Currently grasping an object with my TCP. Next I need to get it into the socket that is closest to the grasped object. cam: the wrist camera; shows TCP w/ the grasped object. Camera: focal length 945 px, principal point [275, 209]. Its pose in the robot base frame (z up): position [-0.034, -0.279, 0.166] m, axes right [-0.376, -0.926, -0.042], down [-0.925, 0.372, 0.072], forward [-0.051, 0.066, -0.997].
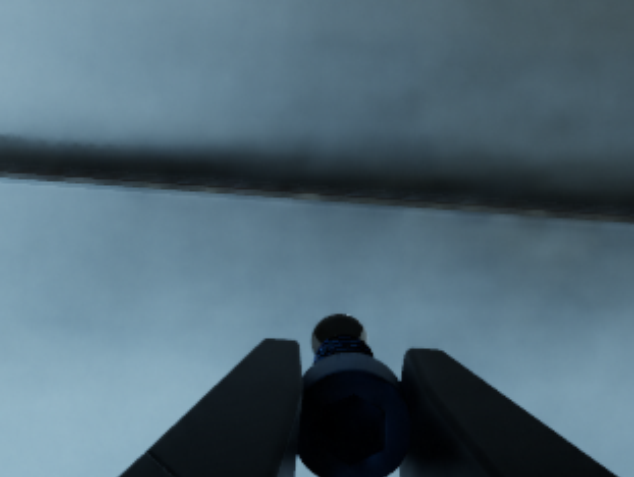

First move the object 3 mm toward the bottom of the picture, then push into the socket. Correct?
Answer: Yes. It's already straight, so go ahead.
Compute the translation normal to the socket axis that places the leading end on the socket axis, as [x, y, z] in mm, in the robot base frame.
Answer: [-2.4, 0.8, 0.0]
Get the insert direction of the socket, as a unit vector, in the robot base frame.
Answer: [0.00, 0.00, -1.00]
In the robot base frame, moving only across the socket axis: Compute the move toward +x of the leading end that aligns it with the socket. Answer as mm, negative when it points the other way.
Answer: -2
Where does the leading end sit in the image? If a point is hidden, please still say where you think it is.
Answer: [343, 363]
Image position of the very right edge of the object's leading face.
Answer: [375, 364]
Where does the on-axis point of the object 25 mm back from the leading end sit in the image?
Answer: [350, 420]
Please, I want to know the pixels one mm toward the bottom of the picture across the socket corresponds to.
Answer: 6.1
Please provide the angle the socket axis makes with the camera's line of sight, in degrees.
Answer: 12 degrees
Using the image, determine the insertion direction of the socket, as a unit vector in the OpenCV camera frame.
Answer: [0.04, -0.07, 1.00]
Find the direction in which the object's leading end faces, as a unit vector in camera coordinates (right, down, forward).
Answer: [0.04, -0.08, 1.00]
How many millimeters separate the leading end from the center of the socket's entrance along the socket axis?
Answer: Unclear from nearly end-on: probably 22 to 38 mm. A look from the side would help.
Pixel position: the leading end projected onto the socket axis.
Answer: [344, 382]
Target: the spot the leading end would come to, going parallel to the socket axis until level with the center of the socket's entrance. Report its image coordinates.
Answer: [339, 326]
